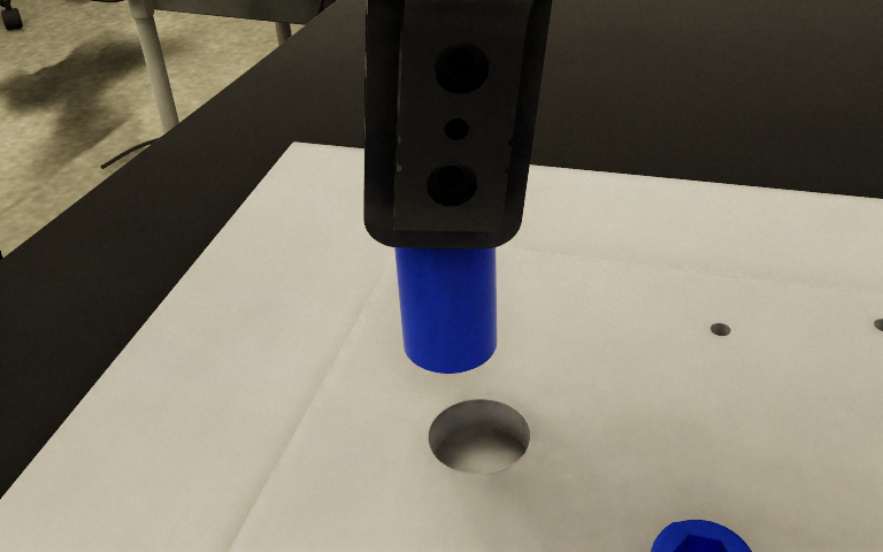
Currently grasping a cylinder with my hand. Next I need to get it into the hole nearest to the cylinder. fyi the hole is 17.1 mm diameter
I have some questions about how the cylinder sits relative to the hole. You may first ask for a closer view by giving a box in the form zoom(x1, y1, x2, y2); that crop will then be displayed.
zoom(310, 220, 640, 550)
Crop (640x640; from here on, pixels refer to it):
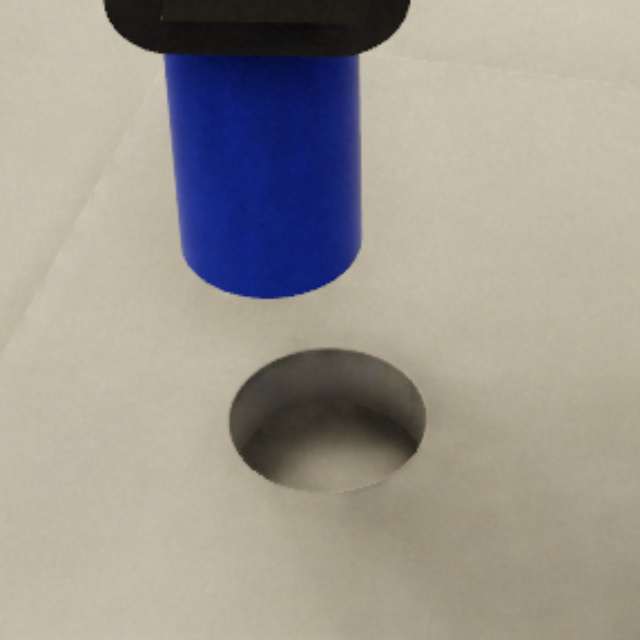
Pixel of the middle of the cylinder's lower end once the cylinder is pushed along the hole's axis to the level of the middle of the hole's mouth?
x=278, y=341
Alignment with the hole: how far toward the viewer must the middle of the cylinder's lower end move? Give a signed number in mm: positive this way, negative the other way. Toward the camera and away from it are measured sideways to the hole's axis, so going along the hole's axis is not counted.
9.9
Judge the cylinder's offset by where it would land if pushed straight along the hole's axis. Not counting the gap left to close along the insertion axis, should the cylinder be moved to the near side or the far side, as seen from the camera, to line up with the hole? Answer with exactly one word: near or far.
near
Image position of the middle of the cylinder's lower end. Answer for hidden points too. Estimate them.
x=271, y=240
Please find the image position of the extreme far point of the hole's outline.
x=322, y=348
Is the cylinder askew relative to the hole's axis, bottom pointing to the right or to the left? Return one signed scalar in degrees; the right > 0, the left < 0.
-1
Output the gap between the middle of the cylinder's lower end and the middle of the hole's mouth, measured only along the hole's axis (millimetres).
12.3
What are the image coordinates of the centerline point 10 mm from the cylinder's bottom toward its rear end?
x=266, y=152
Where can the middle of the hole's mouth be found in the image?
x=327, y=416
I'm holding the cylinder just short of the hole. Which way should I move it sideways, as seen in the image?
Right.
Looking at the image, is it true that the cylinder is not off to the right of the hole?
Yes
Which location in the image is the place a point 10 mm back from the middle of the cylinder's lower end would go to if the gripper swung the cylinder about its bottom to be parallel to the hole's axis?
x=265, y=152
